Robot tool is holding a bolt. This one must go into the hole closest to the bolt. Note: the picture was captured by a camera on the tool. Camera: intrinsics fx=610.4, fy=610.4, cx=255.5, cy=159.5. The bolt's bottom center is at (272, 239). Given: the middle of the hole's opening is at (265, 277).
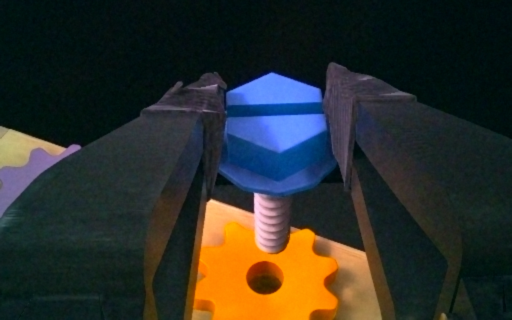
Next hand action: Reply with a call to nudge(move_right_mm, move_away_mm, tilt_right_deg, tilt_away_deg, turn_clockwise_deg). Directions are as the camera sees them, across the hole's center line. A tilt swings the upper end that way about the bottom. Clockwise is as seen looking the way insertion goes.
nudge(-1.9, 3.3, 1, 0, 0)
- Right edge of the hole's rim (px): (283, 278)
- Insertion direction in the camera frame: [-0.01, 0.64, 0.77]
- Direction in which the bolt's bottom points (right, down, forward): [0.01, 0.64, 0.77]
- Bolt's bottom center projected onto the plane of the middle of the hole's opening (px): (270, 285)
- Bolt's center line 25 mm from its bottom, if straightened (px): (274, 192)
